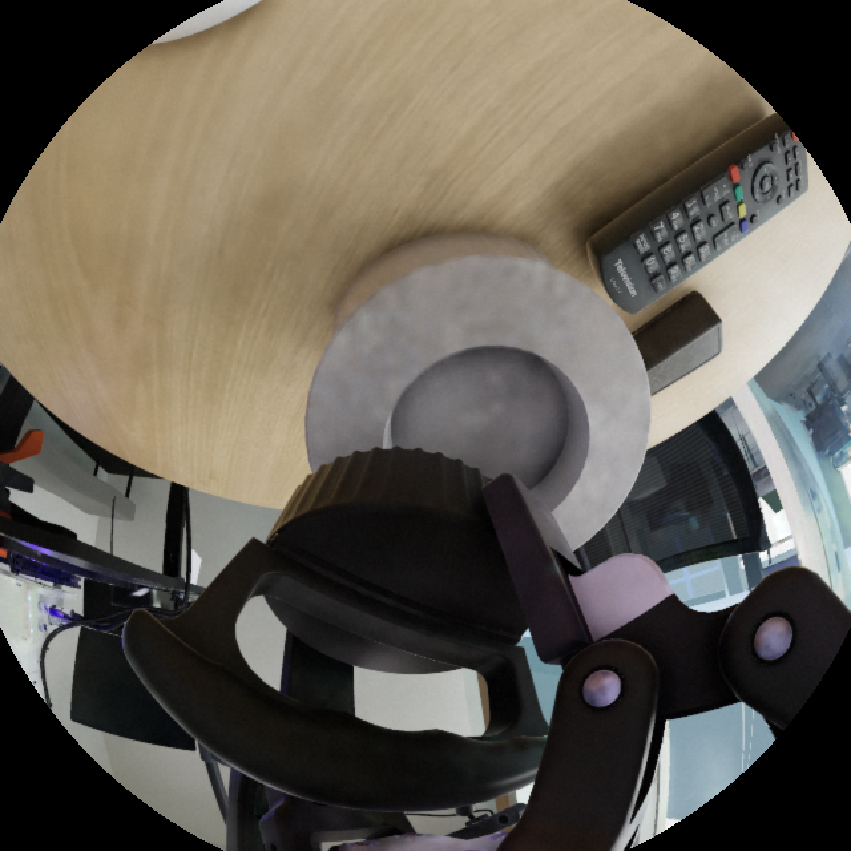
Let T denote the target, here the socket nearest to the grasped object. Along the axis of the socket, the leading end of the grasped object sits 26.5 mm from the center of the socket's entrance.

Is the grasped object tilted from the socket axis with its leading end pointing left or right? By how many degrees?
0°
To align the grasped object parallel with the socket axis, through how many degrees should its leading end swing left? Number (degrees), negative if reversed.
0
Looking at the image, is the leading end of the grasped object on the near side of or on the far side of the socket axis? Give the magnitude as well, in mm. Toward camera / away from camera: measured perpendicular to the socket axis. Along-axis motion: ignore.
Far side, 16.3 mm
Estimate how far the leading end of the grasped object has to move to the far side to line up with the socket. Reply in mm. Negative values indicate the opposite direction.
-16.3
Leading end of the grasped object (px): (402, 555)
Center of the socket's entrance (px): (491, 454)
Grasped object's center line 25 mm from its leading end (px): (393, 629)
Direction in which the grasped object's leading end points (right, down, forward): [0.02, -0.37, 0.93]
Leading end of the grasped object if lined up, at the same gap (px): (506, 501)
